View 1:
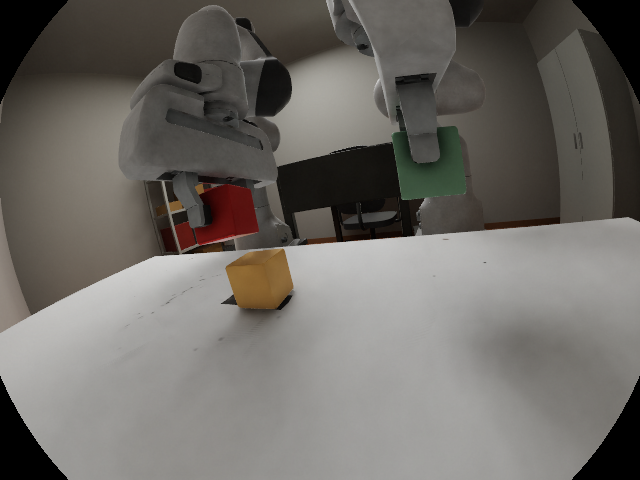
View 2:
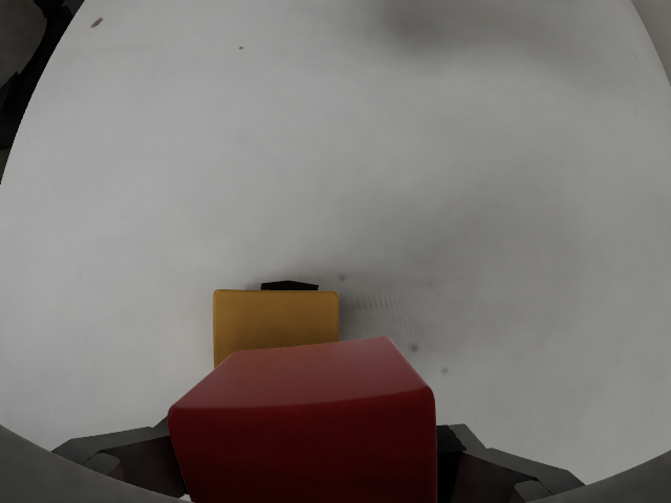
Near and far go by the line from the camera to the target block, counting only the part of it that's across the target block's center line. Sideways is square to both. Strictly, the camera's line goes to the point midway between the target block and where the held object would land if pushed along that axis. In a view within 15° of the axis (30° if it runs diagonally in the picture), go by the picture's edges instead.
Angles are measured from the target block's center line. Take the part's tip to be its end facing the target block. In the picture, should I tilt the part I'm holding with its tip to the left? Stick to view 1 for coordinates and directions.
No
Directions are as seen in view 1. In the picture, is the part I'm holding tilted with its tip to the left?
Yes
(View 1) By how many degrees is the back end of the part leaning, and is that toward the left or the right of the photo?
2°, toward the right.
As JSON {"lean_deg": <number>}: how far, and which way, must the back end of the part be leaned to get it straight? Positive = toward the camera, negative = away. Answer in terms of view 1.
{"lean_deg": 11}
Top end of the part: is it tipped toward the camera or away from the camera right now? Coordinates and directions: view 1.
away
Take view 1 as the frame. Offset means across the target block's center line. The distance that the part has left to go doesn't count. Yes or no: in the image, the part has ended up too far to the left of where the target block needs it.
Yes
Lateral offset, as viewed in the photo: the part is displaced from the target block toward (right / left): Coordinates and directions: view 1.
Left
